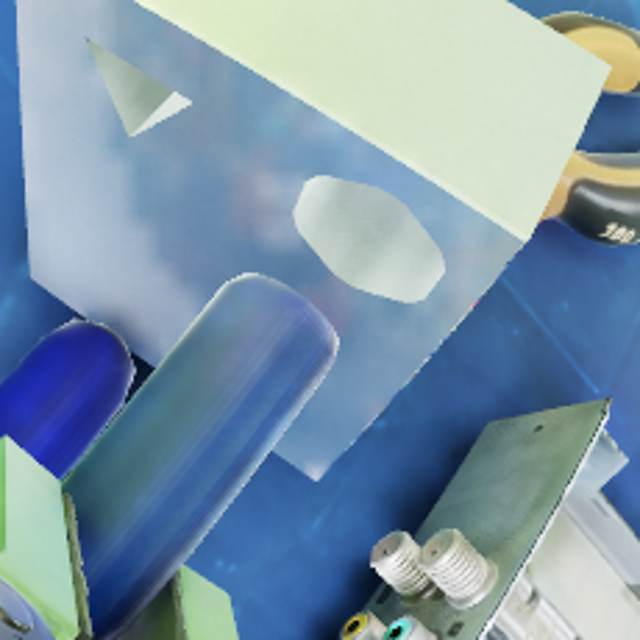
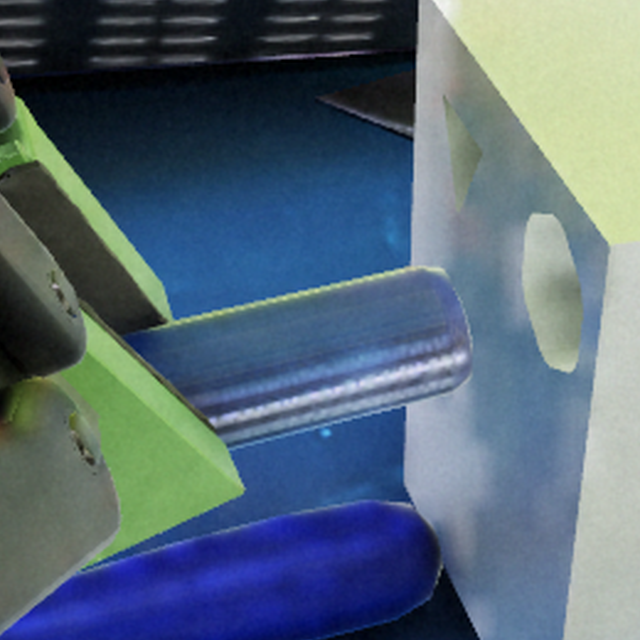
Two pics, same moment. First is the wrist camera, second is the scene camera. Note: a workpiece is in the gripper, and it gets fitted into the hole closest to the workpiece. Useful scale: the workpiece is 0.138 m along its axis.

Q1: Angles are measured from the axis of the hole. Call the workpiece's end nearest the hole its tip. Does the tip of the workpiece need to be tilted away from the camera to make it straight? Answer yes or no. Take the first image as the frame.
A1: yes
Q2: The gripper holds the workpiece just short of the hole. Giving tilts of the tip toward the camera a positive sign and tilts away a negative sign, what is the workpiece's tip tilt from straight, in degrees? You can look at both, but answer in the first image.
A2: +7.8°
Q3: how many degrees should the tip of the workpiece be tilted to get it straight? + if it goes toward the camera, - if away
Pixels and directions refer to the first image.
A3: -7.8°
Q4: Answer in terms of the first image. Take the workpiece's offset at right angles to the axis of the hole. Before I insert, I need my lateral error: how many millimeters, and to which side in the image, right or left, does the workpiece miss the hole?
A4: 2.5 mm, left
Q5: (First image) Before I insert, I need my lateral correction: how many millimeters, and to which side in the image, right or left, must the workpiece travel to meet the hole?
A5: 2.5 mm, right
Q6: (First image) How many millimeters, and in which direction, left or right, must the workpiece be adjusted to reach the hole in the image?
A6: 2.5 mm, right
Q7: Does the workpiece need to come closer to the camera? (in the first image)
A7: Yes.
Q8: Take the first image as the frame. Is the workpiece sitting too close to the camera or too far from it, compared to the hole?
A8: Too far
